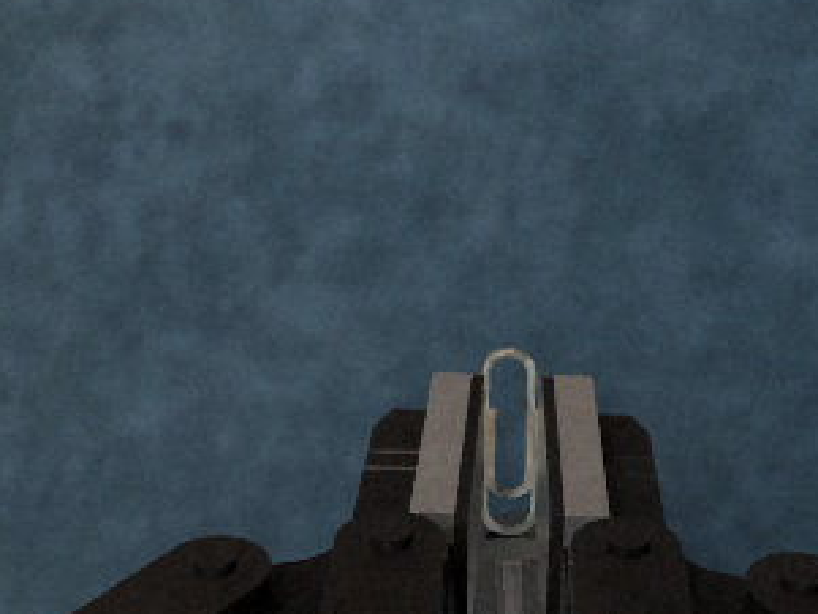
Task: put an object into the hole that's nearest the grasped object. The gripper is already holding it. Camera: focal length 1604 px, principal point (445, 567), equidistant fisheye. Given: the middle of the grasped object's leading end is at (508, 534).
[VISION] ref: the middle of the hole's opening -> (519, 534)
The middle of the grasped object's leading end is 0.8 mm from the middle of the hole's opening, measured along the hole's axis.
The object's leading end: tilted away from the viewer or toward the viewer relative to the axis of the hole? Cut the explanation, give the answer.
away

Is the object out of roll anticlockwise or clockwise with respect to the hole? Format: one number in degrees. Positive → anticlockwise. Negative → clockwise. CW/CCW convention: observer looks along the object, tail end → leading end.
2

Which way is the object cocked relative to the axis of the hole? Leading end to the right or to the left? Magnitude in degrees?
left, 4°

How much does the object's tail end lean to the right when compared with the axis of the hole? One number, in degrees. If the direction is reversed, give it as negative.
4

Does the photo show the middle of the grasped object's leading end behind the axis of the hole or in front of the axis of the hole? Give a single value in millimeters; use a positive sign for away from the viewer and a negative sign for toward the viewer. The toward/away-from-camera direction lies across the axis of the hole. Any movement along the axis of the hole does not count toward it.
-1
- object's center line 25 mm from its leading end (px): (512, 373)
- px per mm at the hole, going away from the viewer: 2.7
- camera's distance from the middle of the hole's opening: 22.4 cm
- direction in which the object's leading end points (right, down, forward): [0.00, 0.83, 0.56]
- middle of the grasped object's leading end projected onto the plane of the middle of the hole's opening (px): (508, 539)
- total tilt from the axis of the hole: 12°
